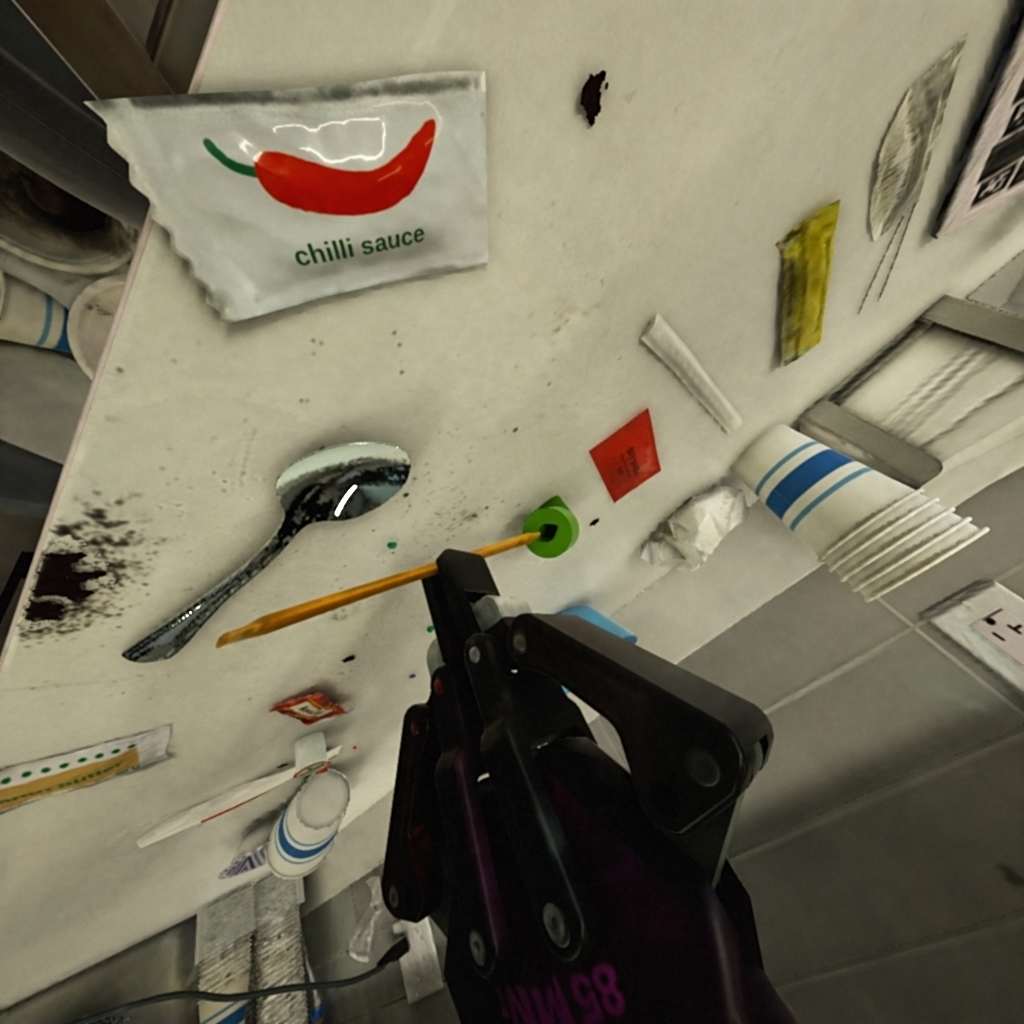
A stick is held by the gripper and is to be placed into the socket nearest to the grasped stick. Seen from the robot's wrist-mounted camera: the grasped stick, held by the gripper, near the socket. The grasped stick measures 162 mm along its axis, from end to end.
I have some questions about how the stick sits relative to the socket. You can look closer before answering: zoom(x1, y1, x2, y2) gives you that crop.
zoom(500, 490, 600, 590)
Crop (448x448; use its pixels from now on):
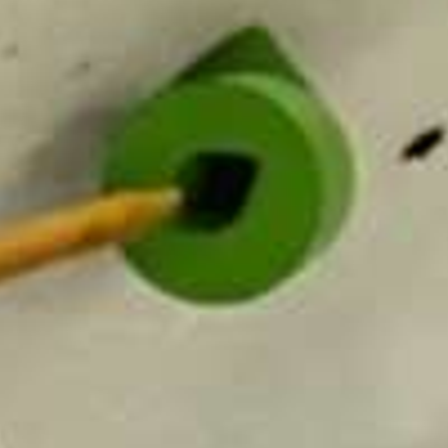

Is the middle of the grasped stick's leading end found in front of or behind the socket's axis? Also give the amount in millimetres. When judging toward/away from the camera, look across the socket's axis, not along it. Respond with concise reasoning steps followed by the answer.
Leading end at (155, 206), socket at (209, 192)
Gap along the axis ≈ 10.7 mm
Pushed straight in, it lands at (175, 199)
Its miss has a component of 33.7 px away from the viewer
Scale that way ≈ 6.68 px/mm
Offset = 33.7 / 6.68 = 5.0 mm
Answer: 5.0 mm behind

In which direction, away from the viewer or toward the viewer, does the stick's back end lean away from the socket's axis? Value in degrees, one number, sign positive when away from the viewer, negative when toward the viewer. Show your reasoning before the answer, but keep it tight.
Leading end at (155, 206)
30 mm back along its center line: (50, 241)
If it were straight, that would be at (86, 230)
The difference has a component of 39.0 px away from the viewer
At about 7.73 px/mm, that's 39.0 / 7.73 = 5.0 mm
Its back end leans asin(5.0 / 30) = 10° that way, so its leading end points toward the viewer
Answer: 10

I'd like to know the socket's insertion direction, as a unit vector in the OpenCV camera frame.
[0.34, -0.03, 0.94]
